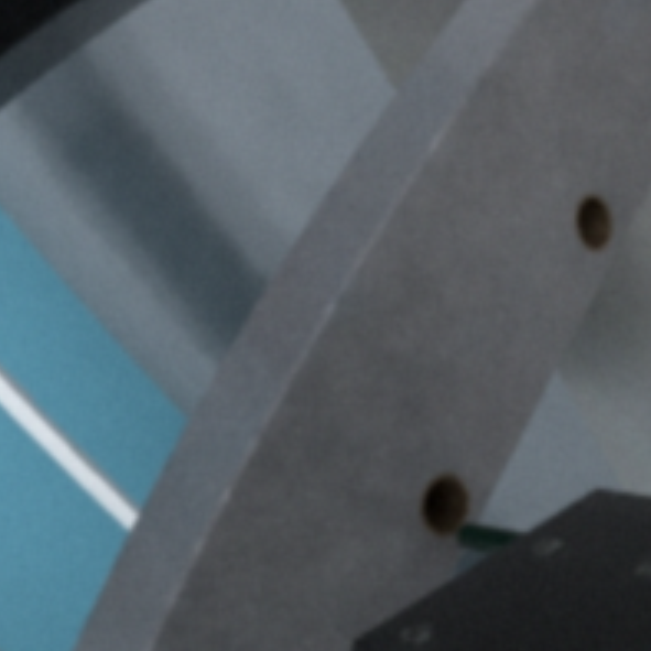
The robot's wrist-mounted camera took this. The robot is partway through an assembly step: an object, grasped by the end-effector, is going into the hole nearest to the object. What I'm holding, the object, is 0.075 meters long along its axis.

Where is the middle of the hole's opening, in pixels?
x=445, y=505

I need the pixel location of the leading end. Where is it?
x=463, y=535

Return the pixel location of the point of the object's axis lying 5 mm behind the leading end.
x=484, y=540

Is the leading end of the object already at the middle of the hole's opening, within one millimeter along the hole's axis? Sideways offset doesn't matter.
No

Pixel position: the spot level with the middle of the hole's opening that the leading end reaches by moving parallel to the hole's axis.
x=441, y=527

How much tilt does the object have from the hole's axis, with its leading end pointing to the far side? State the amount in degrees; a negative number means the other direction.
+1
